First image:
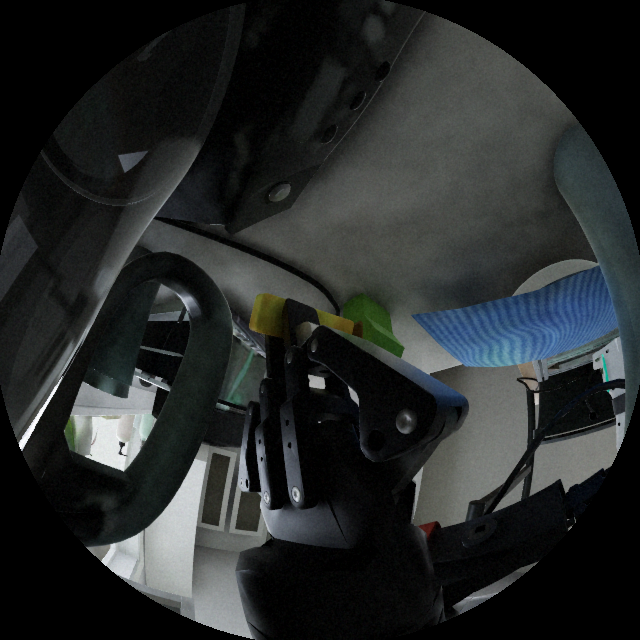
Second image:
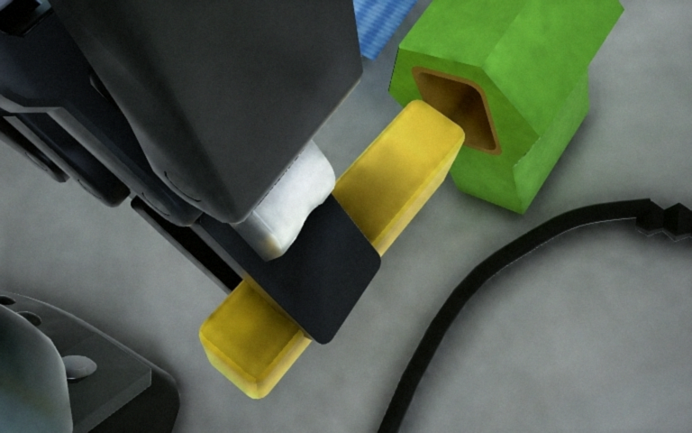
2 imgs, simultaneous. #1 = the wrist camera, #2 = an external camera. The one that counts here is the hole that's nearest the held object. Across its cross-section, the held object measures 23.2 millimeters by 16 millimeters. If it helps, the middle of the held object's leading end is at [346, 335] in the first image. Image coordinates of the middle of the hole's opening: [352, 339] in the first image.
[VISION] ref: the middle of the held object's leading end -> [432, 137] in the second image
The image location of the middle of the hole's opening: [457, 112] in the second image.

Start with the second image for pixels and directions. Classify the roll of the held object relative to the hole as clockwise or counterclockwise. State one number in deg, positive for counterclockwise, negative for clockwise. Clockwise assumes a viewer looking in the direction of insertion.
-27
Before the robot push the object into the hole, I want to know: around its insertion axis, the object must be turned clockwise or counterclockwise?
Counterclockwise
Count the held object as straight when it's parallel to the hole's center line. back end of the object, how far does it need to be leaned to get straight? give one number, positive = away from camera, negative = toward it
+11°
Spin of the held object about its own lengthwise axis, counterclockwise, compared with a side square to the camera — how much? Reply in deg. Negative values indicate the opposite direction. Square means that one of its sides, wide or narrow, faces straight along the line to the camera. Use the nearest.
11
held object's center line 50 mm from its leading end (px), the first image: [289, 320]
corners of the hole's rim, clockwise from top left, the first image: [345, 330], [361, 321], [361, 350], [344, 357]
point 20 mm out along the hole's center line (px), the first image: [334, 329]
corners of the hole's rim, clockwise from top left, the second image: [414, 70], [478, 86], [498, 152], [440, 134]
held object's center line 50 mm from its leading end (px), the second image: [305, 283]
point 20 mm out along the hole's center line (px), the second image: [414, 173]
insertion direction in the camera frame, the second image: [0.57, -0.79, 0.24]
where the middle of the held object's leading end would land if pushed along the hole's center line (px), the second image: [452, 109]
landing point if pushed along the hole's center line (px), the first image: [354, 339]
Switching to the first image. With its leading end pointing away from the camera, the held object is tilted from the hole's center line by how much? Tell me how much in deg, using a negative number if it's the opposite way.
6
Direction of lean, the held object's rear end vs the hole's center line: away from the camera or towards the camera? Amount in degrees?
towards, 6°
